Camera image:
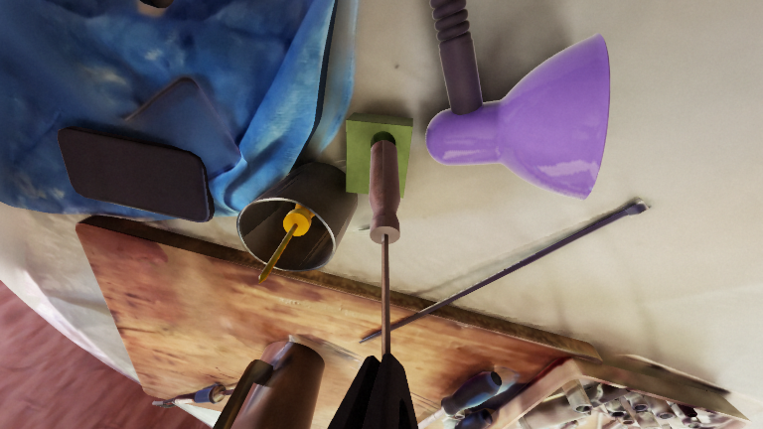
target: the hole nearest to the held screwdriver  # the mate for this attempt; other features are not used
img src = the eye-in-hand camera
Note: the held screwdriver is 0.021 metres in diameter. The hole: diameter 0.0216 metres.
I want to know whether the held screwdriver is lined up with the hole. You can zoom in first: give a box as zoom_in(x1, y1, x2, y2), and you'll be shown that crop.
zoom_in(320, 110, 430, 220)
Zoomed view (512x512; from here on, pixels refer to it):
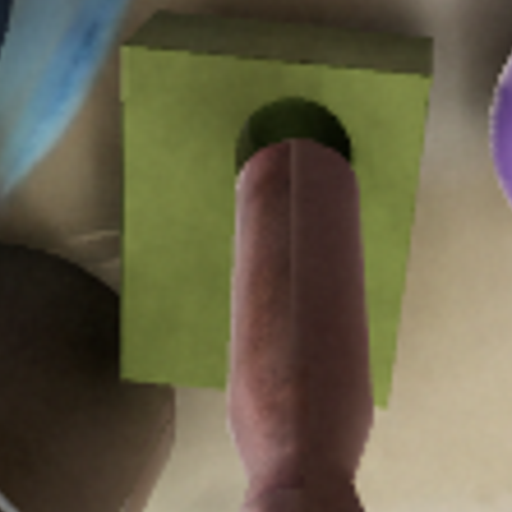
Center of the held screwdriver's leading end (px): x=297, y=179
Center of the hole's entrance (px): x=293, y=158
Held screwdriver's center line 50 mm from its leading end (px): x=300, y=380
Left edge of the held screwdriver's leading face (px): x=247, y=168
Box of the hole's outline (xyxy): [235, 98, 352, 215]
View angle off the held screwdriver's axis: 35°
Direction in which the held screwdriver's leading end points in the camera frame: [0.00, -0.75, 0.66]

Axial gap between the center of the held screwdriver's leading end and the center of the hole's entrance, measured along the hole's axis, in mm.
Hard to tell from this far: about 0 to 21 mm. A closer look would settle it.
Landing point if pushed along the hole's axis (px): x=303, y=158

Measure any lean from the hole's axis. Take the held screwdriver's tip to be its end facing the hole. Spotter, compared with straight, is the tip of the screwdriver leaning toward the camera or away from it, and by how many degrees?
Toward the camera, 16°

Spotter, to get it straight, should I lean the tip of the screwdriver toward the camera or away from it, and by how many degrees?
Away from the camera, 16°
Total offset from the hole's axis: 1.9 mm
